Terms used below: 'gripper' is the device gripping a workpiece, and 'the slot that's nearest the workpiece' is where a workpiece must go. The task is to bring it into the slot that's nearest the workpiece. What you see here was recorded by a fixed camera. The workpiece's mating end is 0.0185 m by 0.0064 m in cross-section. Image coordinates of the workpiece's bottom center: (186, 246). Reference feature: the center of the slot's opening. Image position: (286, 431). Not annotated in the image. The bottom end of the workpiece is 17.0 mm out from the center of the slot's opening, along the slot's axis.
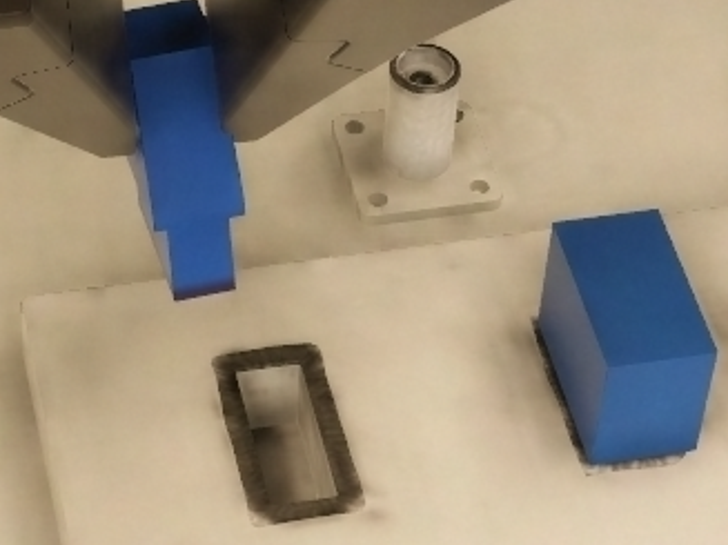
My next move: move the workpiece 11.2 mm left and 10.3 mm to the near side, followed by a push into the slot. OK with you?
No. That move goes the wrong way. Swing the workpiece's tail end 6° right and 11° to the near side, pivoting on its bottom. Turn it 2° clockwise, as seen from its tail end. Shift the workpiece 11.2 mm right and 10.3 mm to the near side. Then slide it straight in.
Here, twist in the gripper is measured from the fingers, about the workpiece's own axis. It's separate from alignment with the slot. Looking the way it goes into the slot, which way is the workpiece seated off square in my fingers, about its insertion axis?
Counterclockwise
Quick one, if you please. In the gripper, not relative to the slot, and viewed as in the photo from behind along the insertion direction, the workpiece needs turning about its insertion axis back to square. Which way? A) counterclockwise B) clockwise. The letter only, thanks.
B
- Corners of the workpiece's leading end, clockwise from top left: (138, 205), (197, 193), (236, 289), (174, 301)
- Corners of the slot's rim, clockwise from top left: (233, 368), (301, 358), (340, 496), (270, 506)
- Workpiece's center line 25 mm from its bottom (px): (164, 41)
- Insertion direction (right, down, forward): [-0.04, 0.68, 0.73]
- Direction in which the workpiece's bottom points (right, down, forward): [0.07, 0.81, 0.58]
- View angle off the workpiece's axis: 55°
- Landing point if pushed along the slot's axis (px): (184, 354)
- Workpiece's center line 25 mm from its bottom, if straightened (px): (189, 70)
